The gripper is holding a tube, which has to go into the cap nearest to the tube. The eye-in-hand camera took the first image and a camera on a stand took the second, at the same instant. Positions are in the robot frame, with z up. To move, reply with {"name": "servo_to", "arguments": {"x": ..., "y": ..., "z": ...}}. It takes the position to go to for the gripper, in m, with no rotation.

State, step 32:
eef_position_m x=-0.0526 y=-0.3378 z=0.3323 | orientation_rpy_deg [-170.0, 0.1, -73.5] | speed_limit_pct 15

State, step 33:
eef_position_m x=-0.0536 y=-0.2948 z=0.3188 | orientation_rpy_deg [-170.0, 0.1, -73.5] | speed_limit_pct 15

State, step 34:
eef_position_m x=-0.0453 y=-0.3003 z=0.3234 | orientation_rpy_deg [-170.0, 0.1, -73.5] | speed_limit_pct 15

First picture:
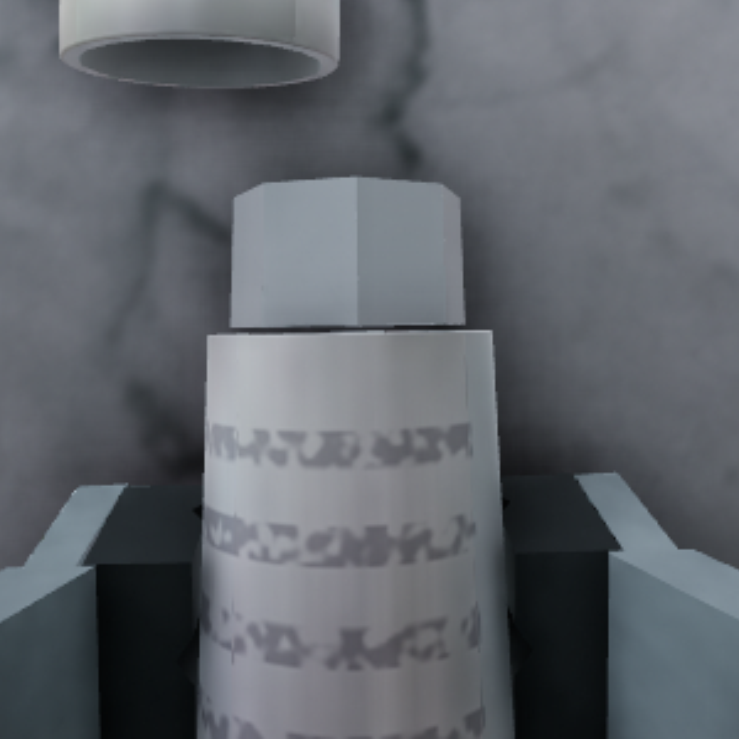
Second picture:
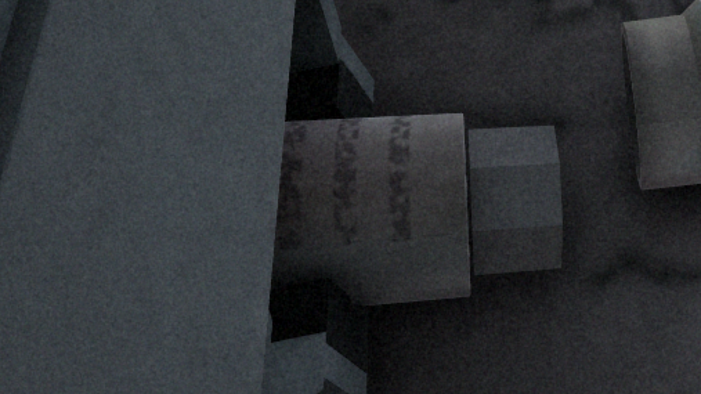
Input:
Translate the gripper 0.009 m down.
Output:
{"name": "servo_to", "arguments": {"x": -0.0453, "y": -0.3003, "z": 0.3144}}
